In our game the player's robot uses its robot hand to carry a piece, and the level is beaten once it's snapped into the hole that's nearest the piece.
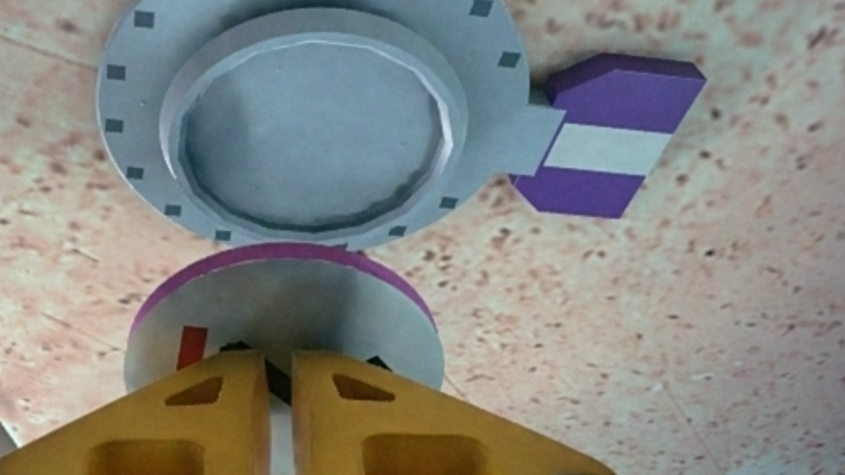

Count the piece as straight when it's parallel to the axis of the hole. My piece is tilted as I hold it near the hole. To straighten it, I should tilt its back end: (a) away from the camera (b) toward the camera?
a
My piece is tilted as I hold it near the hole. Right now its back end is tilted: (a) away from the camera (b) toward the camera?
b
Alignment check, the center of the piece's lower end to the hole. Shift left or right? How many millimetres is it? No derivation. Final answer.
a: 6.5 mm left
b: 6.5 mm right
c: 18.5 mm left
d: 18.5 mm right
b
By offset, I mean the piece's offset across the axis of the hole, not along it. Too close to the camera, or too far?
Too far.
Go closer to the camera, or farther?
Closer.
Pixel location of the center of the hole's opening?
(314, 151)
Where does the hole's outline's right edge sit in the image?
(449, 143)
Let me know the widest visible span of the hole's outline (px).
267 px
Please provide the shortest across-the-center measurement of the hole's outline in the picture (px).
192 px
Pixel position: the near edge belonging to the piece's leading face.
(271, 239)
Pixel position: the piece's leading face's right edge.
(438, 348)
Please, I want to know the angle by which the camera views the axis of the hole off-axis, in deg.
44°
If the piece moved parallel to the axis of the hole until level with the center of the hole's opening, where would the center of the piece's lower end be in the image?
(275, 180)
